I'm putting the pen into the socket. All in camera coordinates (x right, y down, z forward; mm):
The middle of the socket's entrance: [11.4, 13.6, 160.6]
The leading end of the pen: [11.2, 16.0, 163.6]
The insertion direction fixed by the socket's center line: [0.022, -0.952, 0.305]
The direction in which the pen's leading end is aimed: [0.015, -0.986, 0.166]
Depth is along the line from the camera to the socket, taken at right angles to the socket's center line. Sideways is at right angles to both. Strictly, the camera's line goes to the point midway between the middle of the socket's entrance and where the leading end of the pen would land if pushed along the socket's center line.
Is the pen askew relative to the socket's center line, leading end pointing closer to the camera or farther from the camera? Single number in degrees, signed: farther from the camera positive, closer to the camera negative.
-8
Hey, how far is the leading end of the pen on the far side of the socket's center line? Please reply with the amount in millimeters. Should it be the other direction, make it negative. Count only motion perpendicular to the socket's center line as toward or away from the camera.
3.6
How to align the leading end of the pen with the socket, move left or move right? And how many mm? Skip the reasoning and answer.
0.5 mm right
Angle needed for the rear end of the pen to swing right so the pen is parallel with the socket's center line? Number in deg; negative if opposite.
0
